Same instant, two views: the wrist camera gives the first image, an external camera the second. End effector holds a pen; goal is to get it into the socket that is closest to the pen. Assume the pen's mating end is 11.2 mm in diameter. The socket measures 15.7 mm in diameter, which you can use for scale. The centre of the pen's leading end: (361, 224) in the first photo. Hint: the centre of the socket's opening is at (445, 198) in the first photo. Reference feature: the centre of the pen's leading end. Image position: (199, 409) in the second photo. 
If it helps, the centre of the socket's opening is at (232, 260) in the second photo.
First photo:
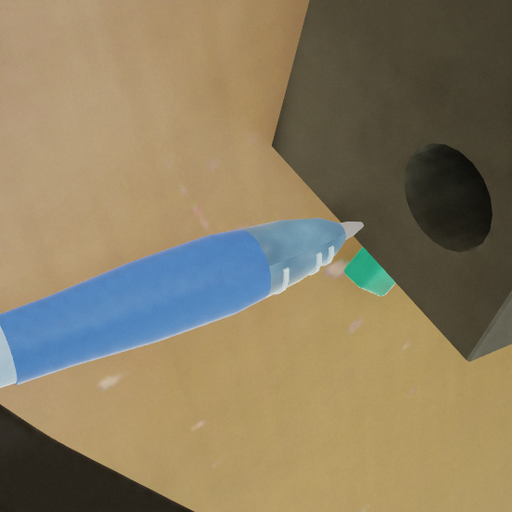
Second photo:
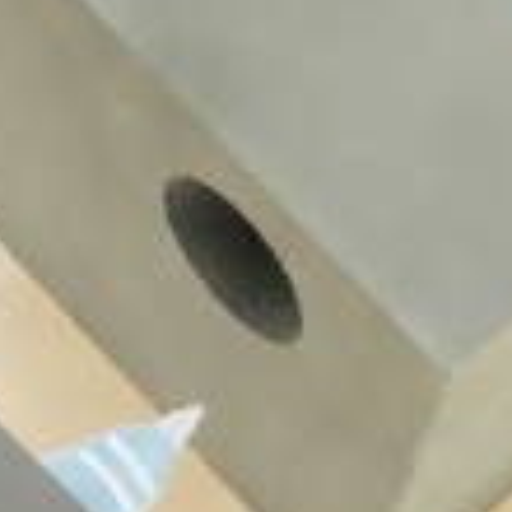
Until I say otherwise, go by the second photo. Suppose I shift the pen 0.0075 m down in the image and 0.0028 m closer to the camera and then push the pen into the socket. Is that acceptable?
No. That move goes the wrong way. Move the pen 0.0075 m up in the image and 0.0028 m closer to the camera. Then guide it straight in.
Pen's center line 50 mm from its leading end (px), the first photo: (47, 335)
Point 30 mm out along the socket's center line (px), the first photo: (262, 263)
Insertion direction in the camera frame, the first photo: [0.92, -0.29, 0.26]
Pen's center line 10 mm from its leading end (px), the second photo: (102, 486)
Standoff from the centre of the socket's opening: 0.0085 m
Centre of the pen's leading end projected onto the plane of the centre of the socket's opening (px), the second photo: (282, 345)
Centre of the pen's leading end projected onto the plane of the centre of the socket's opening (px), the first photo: (408, 207)
